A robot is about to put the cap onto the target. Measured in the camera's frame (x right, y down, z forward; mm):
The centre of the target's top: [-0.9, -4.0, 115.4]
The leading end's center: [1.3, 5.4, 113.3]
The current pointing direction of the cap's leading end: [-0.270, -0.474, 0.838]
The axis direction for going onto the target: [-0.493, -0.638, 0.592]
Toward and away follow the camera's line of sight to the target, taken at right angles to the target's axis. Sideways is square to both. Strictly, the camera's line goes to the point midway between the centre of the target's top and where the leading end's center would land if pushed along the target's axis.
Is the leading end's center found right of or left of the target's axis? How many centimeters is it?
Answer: Left, 0.40 cm

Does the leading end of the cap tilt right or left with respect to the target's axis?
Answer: Right

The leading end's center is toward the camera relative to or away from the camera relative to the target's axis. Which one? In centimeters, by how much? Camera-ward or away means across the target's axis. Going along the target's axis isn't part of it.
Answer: Away, 0.35 cm

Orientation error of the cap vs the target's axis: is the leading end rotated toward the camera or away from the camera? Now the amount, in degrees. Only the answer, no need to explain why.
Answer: Away, 21 degrees
